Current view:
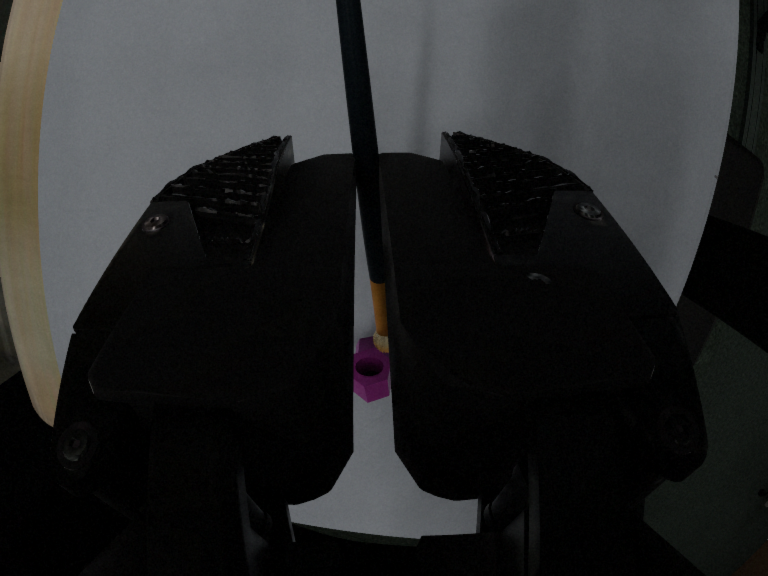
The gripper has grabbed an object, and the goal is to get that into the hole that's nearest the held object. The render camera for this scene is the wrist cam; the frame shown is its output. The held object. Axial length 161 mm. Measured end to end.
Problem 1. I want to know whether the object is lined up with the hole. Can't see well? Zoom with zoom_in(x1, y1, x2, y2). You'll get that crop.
zoom_in(330, 280, 450, 400)
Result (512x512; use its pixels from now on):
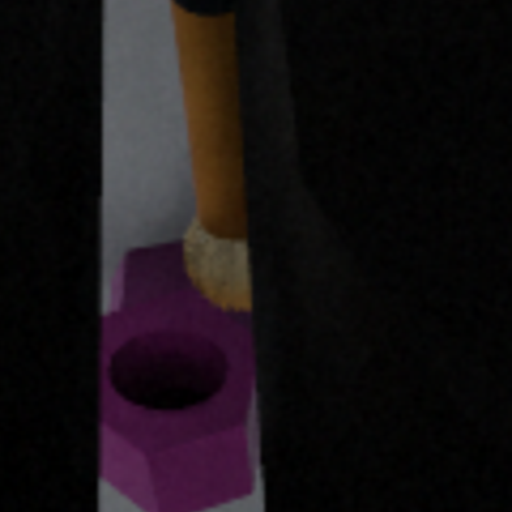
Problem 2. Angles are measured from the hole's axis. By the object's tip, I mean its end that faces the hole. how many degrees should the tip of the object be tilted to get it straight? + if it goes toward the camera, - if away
+4°
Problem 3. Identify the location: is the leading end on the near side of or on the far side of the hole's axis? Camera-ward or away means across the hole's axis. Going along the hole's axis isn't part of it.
Near side
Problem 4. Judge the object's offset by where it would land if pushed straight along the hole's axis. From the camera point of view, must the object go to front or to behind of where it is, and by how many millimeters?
To behind, 2.4 mm
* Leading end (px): (246, 291)
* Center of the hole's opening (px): (168, 369)
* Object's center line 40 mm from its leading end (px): (219, 67)
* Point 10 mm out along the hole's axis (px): (160, 324)
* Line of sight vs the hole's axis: 31°
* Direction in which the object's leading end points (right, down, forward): [0.07, 0.62, 0.78]
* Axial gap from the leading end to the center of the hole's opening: 18.0 mm
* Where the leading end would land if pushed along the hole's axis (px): (254, 375)
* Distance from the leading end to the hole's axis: 10.2 mm
